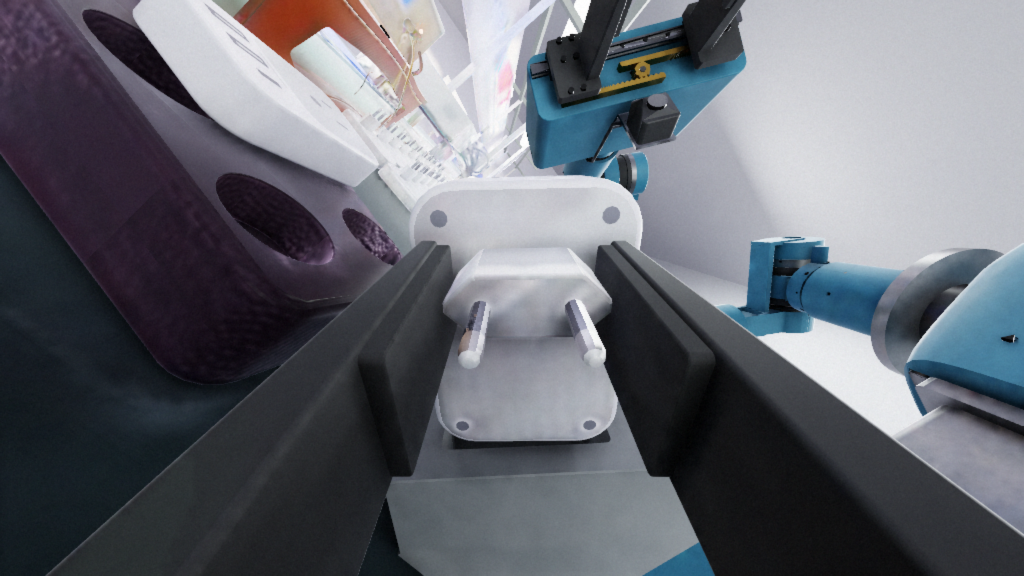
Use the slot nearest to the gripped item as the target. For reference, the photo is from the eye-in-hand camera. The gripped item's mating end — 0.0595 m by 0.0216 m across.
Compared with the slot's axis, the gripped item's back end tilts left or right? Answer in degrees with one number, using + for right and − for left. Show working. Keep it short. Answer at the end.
Leading end at [525, 419]
50 mm back along its center line: [524, 298]
If it were straight, that would be at [528, 298]
The difference has a component of 3.9 px left
At about 3.23 px/mm, that's 3.9 / 3.23 = 1.2 mm
Its back end leans asin(1.2 / 50) = 1° that way, so its leading end points right
Answer: -1

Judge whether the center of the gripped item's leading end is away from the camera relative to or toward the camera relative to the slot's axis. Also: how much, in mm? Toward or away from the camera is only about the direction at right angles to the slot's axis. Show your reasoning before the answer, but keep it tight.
Leading end at [525, 419], slot at [524, 420]
Gap along the axis ≈ 2.6 mm
Pushed straight in, it lands at [524, 424]
Its miss has a component of 4.1 px toward the camera
Scale that way ≈ 2.11 px/mm
Offset = 4.1 / 2.11 = 1.9 mm
Answer: 1.9 mm toward

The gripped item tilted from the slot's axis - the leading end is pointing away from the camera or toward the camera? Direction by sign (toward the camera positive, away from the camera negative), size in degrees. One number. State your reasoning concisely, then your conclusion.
Leading end at [525, 419]
50 mm back along its center line: [524, 298]
If it were straight, that would be at [528, 298]
The difference has a component of 0.3 px away from the camera
At about 1.36 px/mm, that's 0.3 / 1.36 = 0.2 mm
Its back end leans asin(0.2 / 50) = 0° that way
Answer: 0
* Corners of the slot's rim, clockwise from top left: [449, 402], [593, 396], [612, 442], [440, 450]
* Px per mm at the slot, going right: 2.6
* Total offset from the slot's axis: 1.9 mm
